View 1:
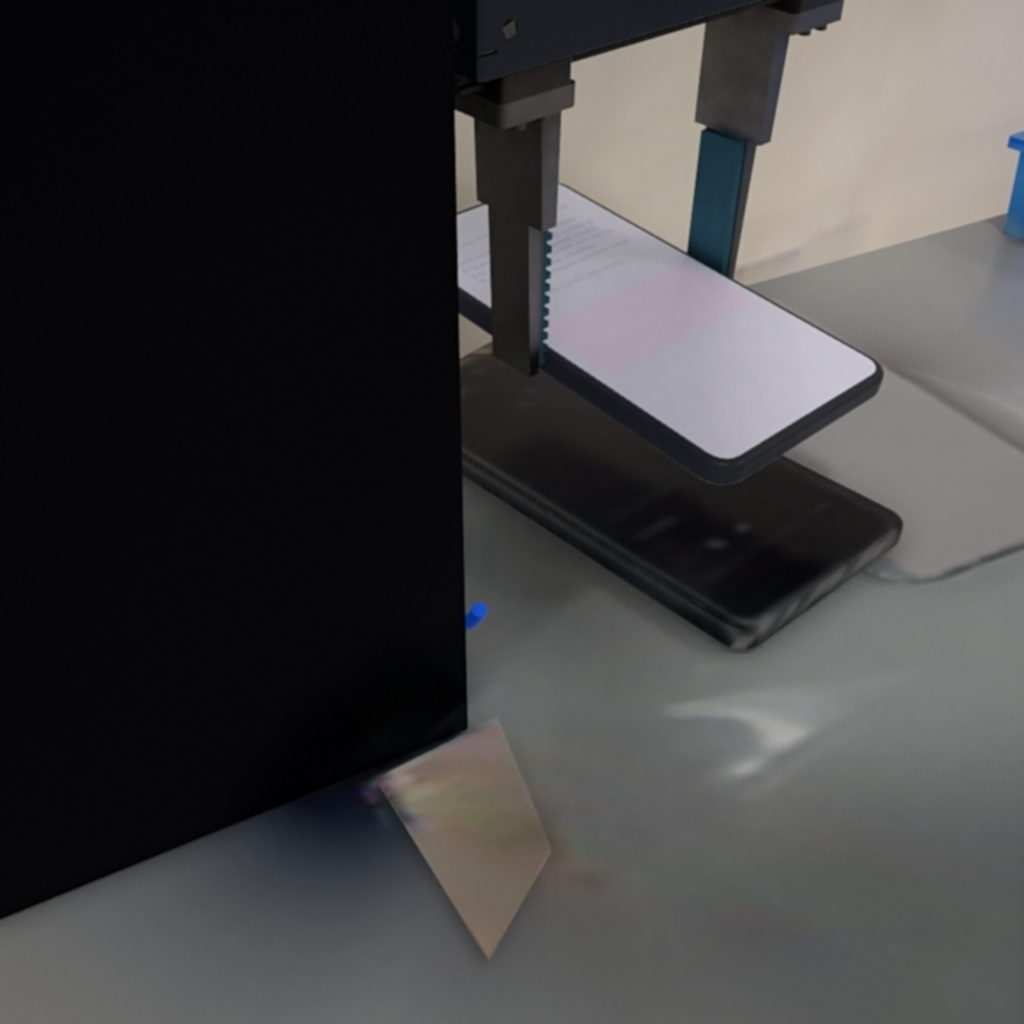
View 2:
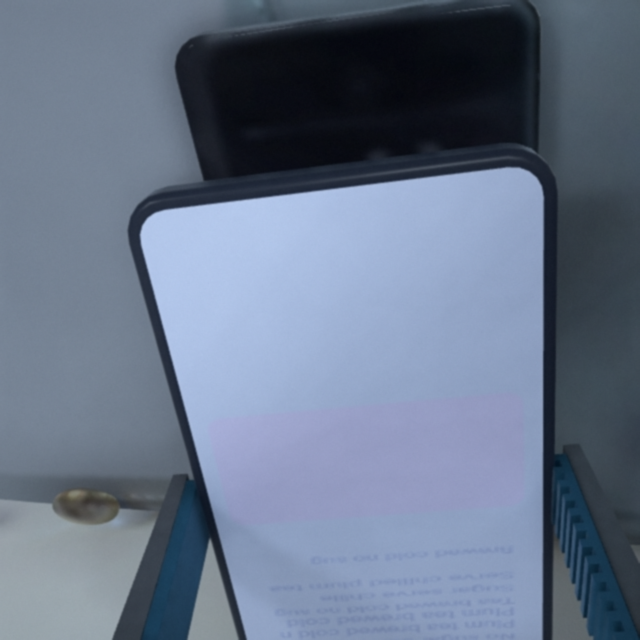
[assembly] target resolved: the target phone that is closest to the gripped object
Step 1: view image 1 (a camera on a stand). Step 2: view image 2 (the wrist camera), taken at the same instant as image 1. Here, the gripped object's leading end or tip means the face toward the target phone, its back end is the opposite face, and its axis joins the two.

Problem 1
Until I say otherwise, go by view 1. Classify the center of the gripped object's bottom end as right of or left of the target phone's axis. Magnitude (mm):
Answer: Left, 1 mm

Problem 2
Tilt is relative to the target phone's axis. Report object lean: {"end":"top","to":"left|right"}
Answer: {"end":"top","to":"right"}

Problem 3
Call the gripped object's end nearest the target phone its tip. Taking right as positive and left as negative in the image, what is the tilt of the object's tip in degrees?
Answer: -4.8°

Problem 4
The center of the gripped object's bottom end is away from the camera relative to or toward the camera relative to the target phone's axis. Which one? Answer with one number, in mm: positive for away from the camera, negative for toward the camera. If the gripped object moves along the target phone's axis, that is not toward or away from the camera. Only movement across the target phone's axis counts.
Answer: +10

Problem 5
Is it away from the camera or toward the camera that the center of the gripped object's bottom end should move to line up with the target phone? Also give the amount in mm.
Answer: Toward, 10 mm
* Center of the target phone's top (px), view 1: (618, 450)
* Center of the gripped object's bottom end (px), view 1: (622, 321)
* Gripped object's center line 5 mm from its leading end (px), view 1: (624, 308)
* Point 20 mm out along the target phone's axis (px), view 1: (621, 400)
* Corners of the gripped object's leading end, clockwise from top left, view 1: (377, 259), (550, 194), (889, 389), (720, 495)
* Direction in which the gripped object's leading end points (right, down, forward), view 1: [-0.08, 0.74, 0.67]
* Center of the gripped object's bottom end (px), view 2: (372, 476)
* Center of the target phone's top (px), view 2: (390, 344)
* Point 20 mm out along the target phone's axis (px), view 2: (393, 387)
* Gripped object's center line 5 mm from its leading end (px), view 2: (373, 490)
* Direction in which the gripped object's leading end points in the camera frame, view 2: [0.05, -0.44, 0.90]
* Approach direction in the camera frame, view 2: [0.04, -0.54, 0.84]
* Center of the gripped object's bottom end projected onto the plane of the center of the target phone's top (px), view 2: (368, 368)
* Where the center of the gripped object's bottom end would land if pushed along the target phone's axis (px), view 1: (615, 433)

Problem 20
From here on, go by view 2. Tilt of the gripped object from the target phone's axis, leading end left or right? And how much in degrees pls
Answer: Right, 0.2°
